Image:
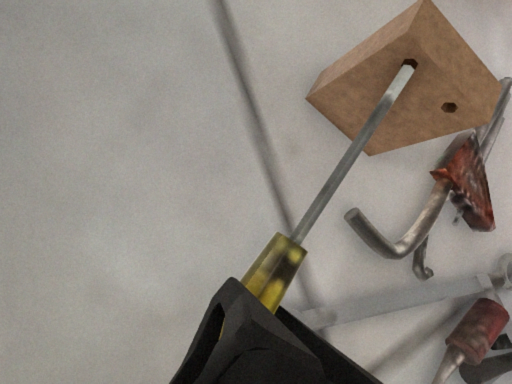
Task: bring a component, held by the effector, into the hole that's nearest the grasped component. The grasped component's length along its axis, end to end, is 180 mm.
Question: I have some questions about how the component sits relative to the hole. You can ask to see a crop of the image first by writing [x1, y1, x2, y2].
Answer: [340, 30, 440, 130]
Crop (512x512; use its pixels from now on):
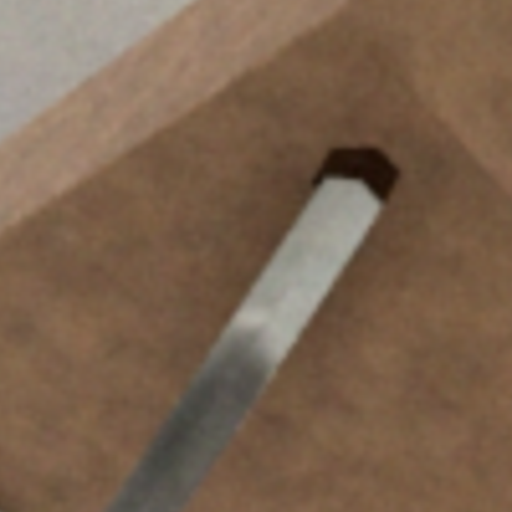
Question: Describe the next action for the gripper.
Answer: Swing the component's rear end 6 degrees right and 10 degrees towards the camera, pivoting on its leading end. Then guide it straight in.
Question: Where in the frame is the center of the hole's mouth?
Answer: [356, 178]
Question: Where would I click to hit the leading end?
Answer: [348, 200]
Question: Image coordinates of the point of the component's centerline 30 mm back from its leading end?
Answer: [182, 459]
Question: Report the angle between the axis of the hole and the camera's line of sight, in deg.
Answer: 42 degrees
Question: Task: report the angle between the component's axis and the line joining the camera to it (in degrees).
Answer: 53 degrees
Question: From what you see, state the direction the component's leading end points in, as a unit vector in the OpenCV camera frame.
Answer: [0.56, -0.82, 0.13]
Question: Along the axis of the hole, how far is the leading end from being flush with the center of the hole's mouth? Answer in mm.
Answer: 3 mm
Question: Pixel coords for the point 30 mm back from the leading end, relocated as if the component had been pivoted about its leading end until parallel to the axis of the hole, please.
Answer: [231, 443]
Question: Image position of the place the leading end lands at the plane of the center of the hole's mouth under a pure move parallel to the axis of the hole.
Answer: [359, 178]
